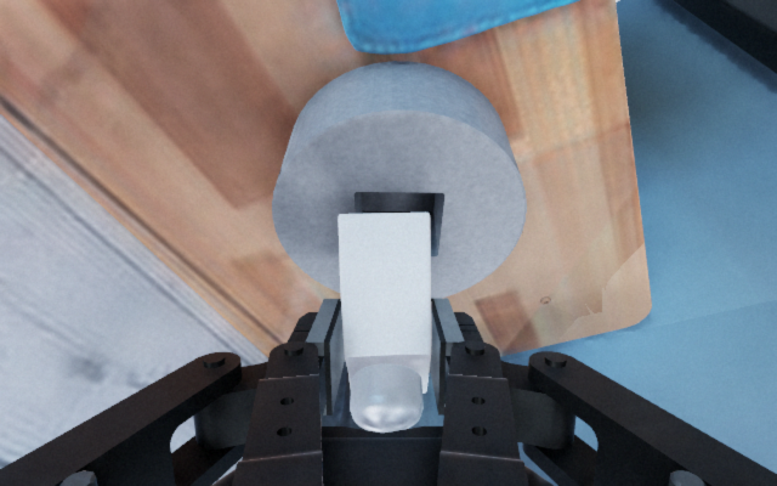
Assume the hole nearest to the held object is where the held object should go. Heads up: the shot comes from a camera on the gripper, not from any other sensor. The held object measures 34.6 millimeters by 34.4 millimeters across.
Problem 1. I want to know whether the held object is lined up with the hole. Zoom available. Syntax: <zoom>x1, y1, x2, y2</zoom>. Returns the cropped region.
<zoom>210, 150, 540, 480</zoom>
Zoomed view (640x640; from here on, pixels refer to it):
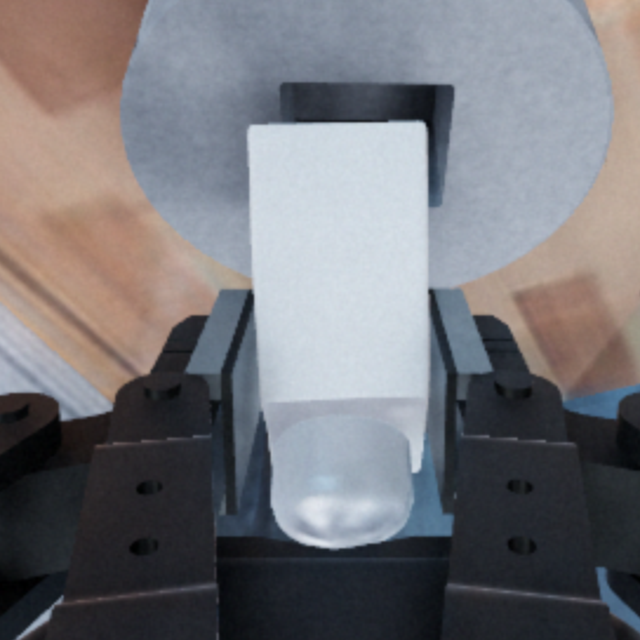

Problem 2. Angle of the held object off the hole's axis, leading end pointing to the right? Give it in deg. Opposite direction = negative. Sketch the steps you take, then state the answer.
Leading end at (340, 180)
50 mm back along its center line: (339, 401)
If it were straight, that would be at (336, 390)
The difference has a component of 3.0 px to the right
At about 5.99 px/mm, that's 3.0 / 5.99 = 0.5 mm
Its back end leans asin(0.5 / 50) = 1° that way, so its leading end points to the left
Final answer: -1

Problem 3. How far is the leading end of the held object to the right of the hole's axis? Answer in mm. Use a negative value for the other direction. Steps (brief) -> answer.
Leading end at (340, 180), hole at (365, 148)
Gap along the axis ≈ 9.6 mm
Pushed straight in, it lands at (340, 149)
Its miss has a component of 25.1 px to the left
Scale that way ≈ 4.67 px/mm
Offset = 25.1 / 4.67 = 5.4 mm
Final answer: -5.4

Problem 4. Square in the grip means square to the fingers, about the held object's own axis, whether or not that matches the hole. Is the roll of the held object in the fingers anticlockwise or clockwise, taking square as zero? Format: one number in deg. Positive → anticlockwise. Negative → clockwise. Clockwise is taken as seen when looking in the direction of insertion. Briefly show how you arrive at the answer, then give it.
Across its leading end, its midline runs from (256, 182) to (423, 178)
Square in the fingers, that would run from (256, 181) to (423, 180)
So it's rolled about 1° anticlockwise
Final answer: 1

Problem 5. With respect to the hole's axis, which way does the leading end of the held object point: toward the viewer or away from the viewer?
Toward

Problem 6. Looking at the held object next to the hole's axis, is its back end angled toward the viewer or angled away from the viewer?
Away

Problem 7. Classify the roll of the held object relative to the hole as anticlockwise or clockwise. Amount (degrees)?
Anticlockwise, 2°

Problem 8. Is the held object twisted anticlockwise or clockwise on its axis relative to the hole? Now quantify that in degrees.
Anticlockwise, 2°

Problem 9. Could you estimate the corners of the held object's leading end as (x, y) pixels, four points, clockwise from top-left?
(247, 122), (426, 118), (420, 231), (265, 234)

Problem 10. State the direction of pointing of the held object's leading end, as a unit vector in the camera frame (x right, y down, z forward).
[0.00, -0.74, 0.67]

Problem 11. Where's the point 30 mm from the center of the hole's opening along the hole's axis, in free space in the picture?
(367, 254)
